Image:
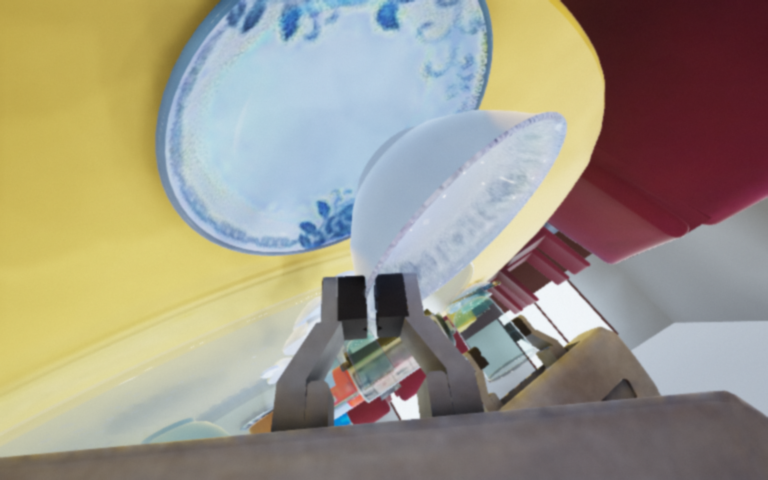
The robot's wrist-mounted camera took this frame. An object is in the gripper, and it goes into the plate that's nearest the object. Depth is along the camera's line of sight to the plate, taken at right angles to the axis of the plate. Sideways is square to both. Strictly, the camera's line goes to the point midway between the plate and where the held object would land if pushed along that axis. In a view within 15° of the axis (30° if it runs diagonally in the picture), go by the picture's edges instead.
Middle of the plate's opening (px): [356, 153]
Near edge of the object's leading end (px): [380, 146]
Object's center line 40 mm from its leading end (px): [453, 224]
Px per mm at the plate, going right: 2.0
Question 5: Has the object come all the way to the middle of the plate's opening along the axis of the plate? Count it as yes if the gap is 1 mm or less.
No
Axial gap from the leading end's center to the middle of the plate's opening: 17.2 mm
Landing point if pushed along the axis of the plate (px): [379, 148]
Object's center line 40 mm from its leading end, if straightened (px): [445, 231]
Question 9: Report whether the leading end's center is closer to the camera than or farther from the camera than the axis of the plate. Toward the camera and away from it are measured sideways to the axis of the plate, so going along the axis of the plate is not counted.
Farther
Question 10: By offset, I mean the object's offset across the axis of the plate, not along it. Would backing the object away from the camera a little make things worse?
Yes
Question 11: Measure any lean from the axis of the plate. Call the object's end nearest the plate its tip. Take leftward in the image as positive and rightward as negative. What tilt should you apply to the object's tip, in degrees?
-7.2°
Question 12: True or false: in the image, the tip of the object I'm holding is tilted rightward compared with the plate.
False
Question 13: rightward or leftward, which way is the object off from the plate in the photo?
rightward
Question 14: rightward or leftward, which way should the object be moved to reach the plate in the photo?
leftward
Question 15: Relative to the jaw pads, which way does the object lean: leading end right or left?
Left
